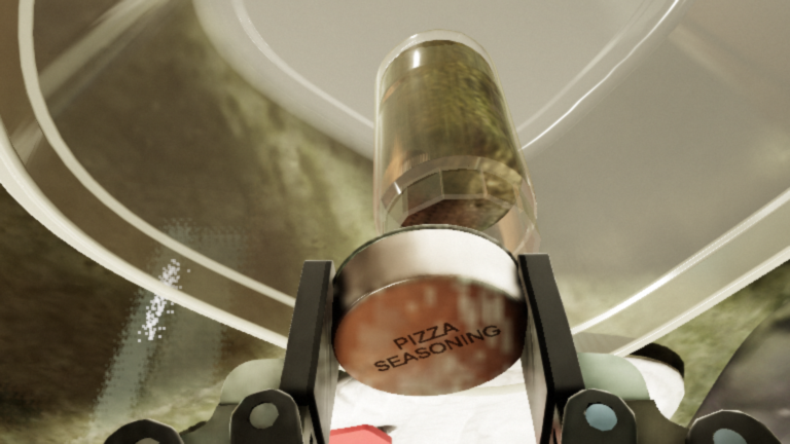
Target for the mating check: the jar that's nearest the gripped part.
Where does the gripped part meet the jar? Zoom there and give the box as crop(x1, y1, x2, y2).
crop(210, 70, 580, 440)
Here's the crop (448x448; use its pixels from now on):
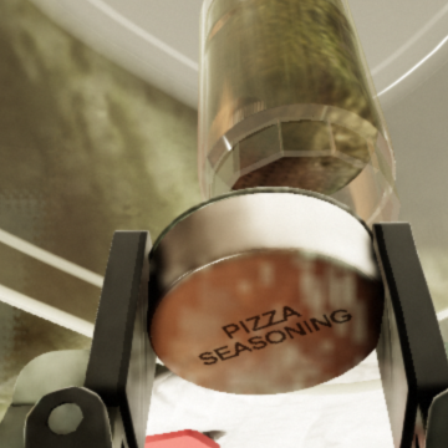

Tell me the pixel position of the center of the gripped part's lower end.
(262, 269)

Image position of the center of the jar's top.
(303, 225)

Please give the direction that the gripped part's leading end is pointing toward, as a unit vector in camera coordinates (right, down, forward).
[-0.04, -0.67, 0.74]

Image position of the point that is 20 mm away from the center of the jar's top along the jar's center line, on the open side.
(315, 305)

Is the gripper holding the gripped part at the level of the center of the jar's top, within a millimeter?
No

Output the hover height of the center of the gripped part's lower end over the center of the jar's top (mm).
6.7 mm

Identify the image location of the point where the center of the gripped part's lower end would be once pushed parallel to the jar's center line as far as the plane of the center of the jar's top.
(260, 244)

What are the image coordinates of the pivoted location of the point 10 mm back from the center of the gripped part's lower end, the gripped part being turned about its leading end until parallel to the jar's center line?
(265, 310)

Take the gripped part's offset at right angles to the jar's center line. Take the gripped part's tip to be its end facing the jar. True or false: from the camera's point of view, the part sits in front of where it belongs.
False

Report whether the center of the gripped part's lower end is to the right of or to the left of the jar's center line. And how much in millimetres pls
Left, 9.0 mm

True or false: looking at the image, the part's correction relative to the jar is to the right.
True

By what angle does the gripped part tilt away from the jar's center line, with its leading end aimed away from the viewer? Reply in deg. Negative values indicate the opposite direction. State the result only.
-1

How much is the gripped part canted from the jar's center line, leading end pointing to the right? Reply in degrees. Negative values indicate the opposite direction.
-1

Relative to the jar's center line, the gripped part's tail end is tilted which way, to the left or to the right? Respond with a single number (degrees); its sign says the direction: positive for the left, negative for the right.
-1
